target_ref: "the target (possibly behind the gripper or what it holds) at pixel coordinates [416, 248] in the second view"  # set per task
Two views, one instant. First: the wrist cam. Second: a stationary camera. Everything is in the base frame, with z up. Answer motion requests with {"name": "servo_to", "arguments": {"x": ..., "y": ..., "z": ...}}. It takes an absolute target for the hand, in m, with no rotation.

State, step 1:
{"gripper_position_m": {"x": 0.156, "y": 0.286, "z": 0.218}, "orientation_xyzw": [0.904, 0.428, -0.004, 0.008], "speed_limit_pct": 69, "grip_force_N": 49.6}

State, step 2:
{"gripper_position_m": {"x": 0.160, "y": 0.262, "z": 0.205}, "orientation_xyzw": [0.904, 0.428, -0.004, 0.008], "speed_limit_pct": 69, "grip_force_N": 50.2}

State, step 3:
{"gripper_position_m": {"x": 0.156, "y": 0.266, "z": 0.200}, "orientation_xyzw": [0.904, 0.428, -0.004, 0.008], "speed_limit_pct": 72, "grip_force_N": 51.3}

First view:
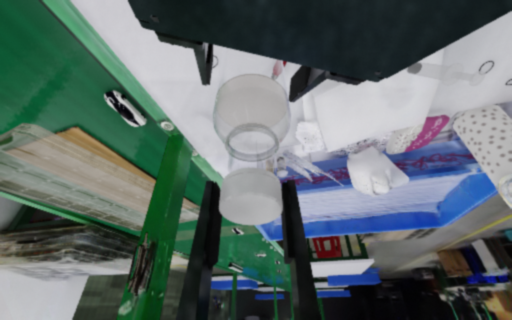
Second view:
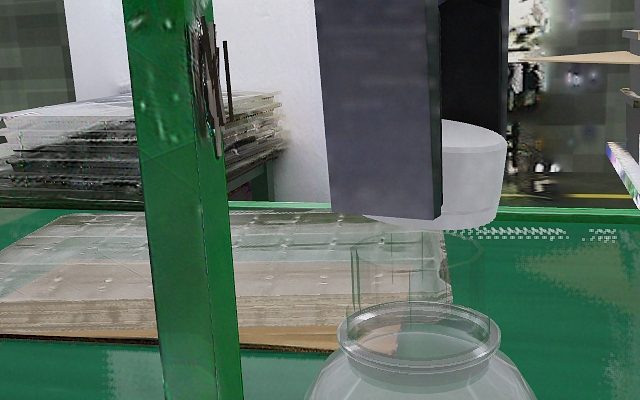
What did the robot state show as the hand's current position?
{"x": 0.156, "y": 0.266, "z": 0.200}
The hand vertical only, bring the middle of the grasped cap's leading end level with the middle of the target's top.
{"name": "servo_to", "arguments": {"x": 0.156, "y": 0.266, "z": 0.189}}
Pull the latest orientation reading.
[0.904, 0.428, -0.004, 0.008]
